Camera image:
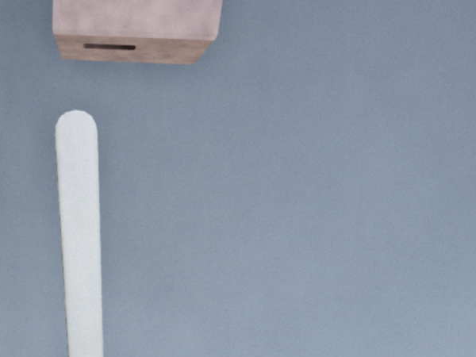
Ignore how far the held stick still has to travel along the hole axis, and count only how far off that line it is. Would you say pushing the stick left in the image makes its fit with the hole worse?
Yes

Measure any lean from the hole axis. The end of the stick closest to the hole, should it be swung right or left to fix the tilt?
It should be swung right.

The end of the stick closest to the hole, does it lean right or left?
It leans left.
